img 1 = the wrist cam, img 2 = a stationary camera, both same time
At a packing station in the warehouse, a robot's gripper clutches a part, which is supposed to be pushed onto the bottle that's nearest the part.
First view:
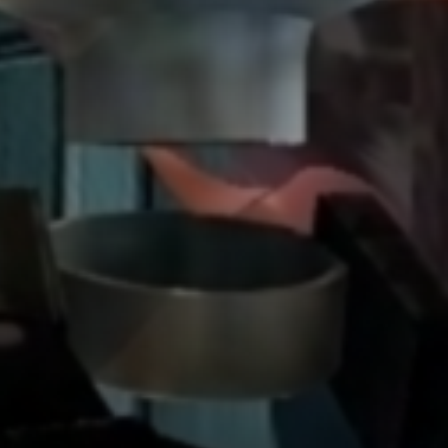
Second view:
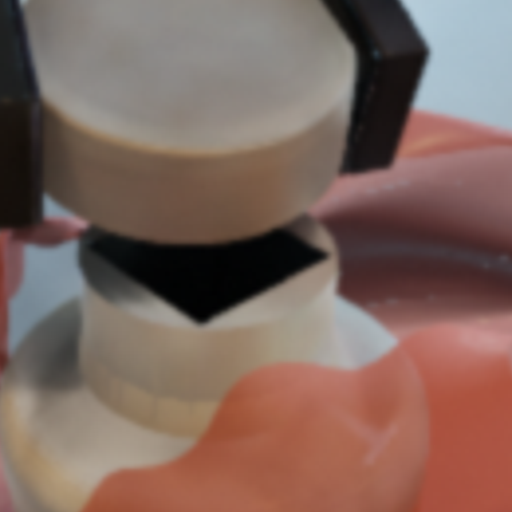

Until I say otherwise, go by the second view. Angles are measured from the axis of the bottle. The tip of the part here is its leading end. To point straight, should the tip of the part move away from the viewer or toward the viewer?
toward

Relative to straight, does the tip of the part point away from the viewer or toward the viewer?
away

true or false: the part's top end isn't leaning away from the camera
true

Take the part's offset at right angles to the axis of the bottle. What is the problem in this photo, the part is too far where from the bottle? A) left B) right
A

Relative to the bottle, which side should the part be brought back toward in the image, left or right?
Right

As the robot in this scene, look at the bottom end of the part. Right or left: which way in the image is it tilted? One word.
left

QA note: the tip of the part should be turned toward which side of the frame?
Right

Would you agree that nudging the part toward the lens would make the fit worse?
No

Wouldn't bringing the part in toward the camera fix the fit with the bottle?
Yes

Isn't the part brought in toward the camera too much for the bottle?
No
